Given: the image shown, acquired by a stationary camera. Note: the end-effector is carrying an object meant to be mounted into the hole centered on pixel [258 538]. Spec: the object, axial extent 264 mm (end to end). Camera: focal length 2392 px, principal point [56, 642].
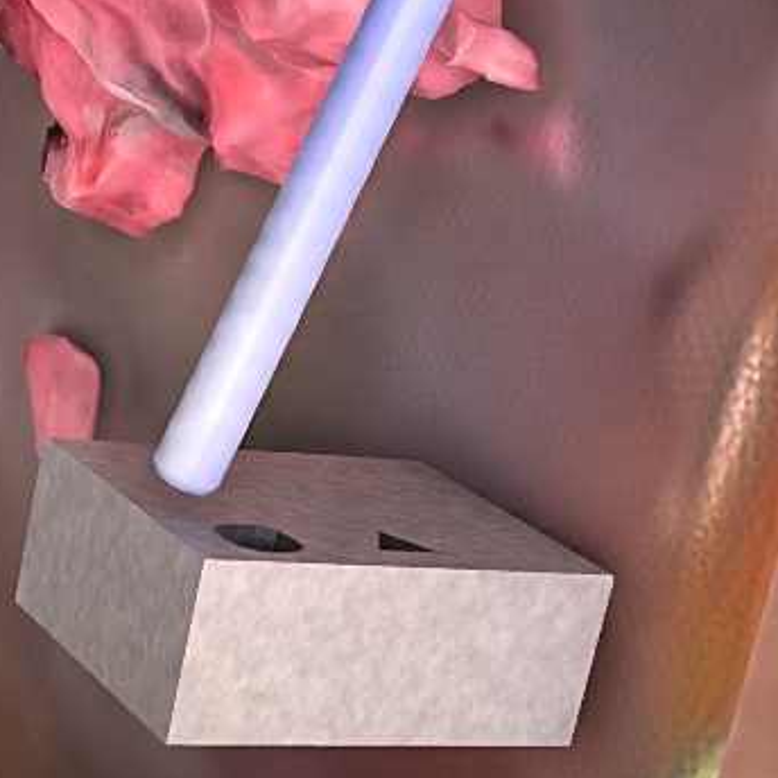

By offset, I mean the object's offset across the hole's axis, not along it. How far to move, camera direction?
5 mm toward the camera.
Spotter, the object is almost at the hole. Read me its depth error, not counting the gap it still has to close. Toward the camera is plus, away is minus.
-5 mm
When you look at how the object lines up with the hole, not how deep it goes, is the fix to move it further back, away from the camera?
No
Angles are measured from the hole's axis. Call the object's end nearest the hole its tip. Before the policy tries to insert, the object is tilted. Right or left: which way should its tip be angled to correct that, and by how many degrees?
Right, 14 degrees
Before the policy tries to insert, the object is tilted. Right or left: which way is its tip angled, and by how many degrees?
Left, 14 degrees
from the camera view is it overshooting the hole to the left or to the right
to the left
